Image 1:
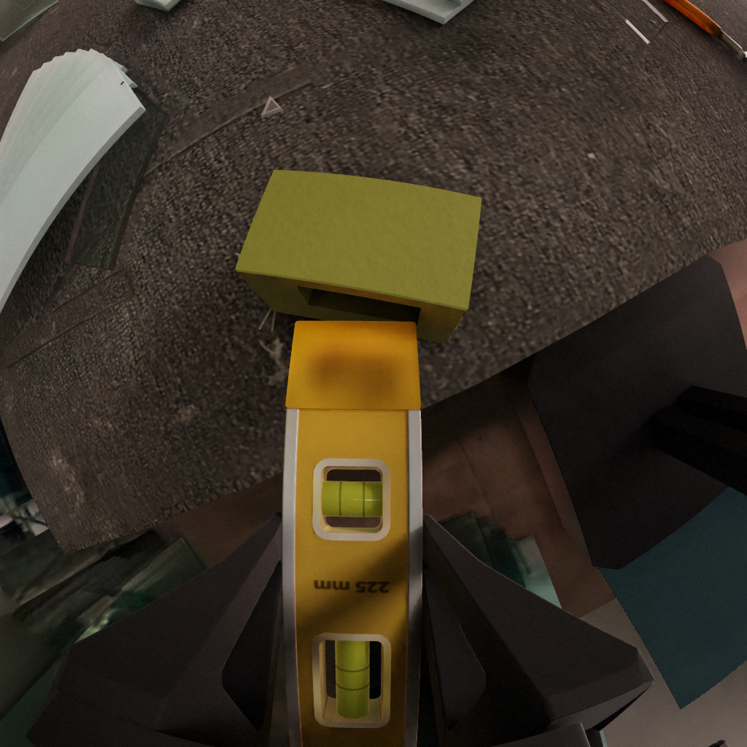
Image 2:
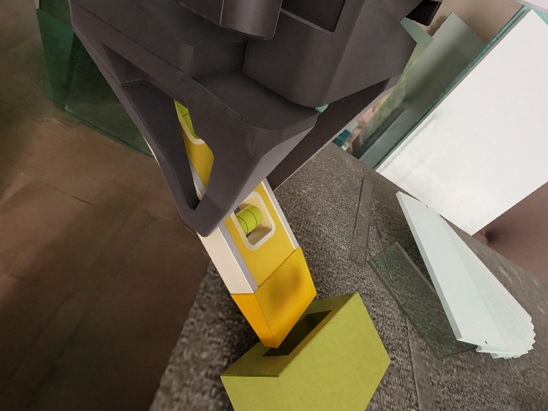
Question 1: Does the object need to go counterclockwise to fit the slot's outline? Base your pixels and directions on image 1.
Yes
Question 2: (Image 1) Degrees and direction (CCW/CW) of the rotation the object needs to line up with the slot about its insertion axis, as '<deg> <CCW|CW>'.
3 CCW
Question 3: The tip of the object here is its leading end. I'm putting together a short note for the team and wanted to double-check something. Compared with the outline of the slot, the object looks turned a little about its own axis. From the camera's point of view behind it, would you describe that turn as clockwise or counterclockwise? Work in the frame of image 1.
Clockwise
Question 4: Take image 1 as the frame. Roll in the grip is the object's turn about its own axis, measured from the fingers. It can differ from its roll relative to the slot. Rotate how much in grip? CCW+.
-2°
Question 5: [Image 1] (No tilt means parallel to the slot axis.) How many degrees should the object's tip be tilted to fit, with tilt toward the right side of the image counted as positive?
11°
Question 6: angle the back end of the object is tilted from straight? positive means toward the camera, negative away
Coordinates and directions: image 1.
+11°
